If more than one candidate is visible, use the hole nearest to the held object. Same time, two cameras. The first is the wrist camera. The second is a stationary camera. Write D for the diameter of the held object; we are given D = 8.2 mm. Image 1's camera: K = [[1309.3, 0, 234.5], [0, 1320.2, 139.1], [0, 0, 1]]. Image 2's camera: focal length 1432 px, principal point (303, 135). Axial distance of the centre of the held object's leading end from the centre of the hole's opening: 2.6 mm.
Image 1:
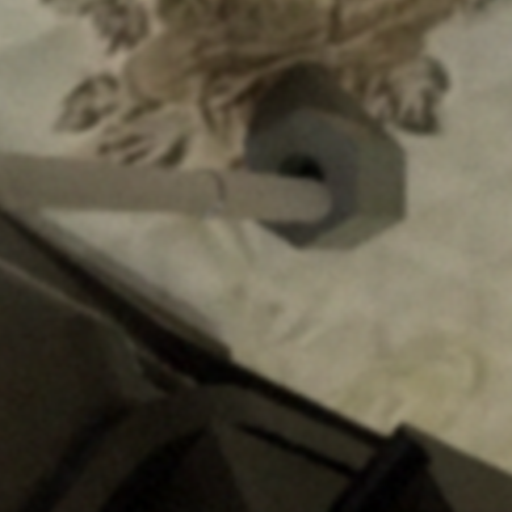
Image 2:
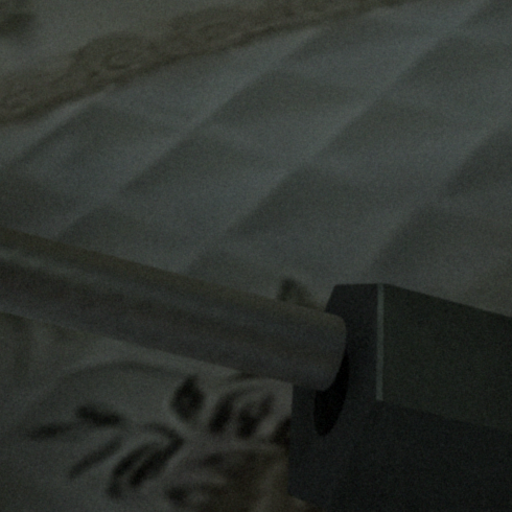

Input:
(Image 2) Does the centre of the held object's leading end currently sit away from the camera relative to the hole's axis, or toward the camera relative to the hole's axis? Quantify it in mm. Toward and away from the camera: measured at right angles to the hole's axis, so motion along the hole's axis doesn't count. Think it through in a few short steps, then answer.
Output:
Image 2: leading end at (330, 353), hole at (331, 391)
Image 1: leading end at (311, 200), hole at (299, 178)
Let g be the gap along the axis, d the offset away from image 2's camera, and s the offset downward in image 2
s ≈ -3.9 mm
In image 2 it looks 1.0 mm out along the axis: 0.94 g + 0.33 d = 1.0
In image 1 it looks 4.1 mm across the axis (down is positive): -1.0 d + 0.08 s = 4.1
Solving: g = 2.6 mm, d = -4.4 mm
Answer: toward, 4.4 mm
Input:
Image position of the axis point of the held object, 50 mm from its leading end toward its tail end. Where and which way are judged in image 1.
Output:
(200, 193)
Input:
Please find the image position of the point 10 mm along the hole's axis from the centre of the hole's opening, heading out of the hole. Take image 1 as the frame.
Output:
(280, 175)
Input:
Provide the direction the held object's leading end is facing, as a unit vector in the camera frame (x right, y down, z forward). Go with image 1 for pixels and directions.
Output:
[0.41, 0.07, 0.91]
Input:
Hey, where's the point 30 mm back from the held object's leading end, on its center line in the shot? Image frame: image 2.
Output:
(63, 284)
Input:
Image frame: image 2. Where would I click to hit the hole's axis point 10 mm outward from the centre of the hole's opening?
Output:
(247, 370)
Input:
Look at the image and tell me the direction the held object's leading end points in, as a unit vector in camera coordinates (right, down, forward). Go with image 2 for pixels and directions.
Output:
[0.92, 0.28, 0.28]
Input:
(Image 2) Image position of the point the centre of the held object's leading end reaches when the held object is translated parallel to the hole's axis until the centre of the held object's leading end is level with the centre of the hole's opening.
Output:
(352, 359)
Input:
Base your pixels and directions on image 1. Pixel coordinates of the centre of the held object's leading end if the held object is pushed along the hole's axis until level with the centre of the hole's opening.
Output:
(316, 201)
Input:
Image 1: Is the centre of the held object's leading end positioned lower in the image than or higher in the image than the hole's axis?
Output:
lower
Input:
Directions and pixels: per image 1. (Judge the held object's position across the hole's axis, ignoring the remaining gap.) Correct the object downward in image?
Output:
No
